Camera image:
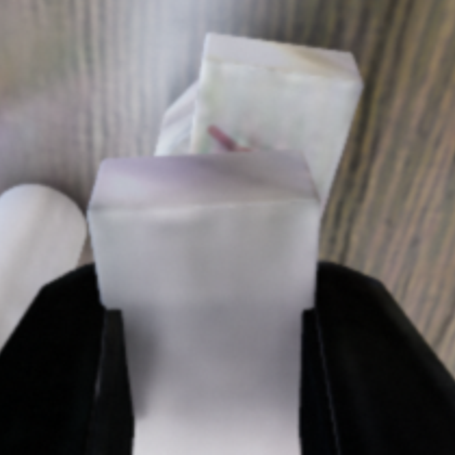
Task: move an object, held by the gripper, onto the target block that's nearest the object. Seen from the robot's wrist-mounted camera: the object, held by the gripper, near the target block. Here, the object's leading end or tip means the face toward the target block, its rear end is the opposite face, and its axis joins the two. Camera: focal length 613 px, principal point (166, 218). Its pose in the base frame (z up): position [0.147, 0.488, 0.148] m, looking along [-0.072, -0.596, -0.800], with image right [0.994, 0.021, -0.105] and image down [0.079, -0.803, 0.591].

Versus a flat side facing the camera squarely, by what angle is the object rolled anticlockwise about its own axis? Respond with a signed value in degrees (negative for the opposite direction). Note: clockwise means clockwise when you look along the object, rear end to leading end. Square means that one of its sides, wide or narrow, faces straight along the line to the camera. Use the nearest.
1
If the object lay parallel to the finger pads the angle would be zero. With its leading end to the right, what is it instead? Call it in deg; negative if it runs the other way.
0
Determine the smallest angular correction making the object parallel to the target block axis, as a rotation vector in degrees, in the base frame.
[5, -4, 0]
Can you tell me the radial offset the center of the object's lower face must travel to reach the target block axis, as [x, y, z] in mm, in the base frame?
[7.5, 1.4, 0.0]
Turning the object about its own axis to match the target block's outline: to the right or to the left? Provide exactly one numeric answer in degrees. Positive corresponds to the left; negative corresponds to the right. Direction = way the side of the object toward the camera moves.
-11
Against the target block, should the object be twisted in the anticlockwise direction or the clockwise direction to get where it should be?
clockwise
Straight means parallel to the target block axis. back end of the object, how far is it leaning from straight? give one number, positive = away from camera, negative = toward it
-5°
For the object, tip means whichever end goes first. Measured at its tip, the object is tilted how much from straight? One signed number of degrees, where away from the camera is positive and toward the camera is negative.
+5°
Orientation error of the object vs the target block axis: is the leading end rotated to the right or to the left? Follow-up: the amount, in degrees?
Left, 4 degrees
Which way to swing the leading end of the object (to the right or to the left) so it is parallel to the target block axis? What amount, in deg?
Right, 4 degrees
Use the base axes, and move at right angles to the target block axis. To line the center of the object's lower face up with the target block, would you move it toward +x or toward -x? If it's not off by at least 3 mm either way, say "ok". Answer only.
+x
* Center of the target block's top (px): (252, 207)
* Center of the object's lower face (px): (208, 310)
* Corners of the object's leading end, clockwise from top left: (101, 156), (303, 146), (289, 427), (139, 430)
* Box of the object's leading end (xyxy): [101, 146, 303, 430]
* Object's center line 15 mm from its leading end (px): (210, 377)
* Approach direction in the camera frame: [0.10, -0.59, 0.80]
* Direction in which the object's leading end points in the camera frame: [0.04, -0.52, 0.85]
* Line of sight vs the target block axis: 35 degrees
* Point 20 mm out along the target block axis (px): (253, 272)
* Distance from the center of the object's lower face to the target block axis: 7.6 mm
